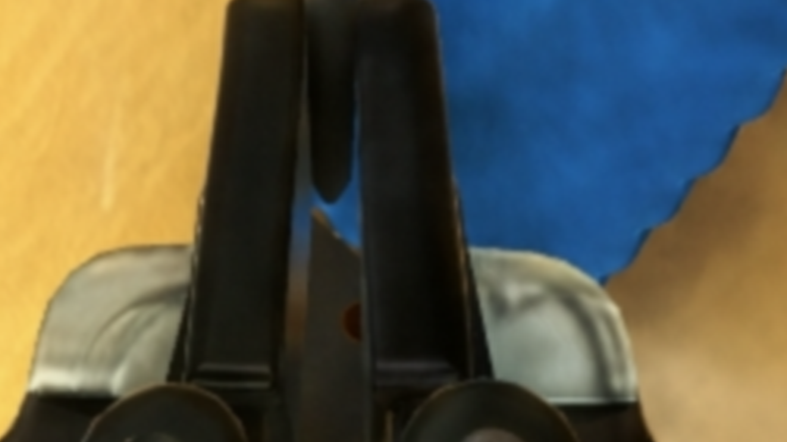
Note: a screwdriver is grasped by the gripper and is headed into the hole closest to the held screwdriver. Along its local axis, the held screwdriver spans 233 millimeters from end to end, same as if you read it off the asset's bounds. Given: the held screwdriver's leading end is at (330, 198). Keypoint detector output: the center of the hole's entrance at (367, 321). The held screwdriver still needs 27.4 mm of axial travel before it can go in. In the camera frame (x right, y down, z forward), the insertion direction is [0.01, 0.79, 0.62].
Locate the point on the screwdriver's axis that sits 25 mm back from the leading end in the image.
(326, 35)
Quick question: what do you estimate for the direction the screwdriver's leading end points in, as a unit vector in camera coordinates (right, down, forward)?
[0.04, 0.69, 0.72]
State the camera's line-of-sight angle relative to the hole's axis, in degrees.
35°
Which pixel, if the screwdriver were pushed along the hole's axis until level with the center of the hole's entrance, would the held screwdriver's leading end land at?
(328, 348)
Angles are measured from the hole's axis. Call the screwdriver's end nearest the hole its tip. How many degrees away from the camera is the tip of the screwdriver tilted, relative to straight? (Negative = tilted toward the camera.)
8°
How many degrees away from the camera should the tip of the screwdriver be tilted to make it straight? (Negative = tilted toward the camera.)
-8°
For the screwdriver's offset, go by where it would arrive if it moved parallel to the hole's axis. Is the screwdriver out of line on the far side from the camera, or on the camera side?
On the camera side, 4.3 mm.
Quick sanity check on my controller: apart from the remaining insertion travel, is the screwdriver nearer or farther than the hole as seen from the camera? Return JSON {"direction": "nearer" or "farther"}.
{"direction": "nearer"}
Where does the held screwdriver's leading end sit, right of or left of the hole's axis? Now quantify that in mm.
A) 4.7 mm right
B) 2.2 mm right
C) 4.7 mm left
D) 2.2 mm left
C
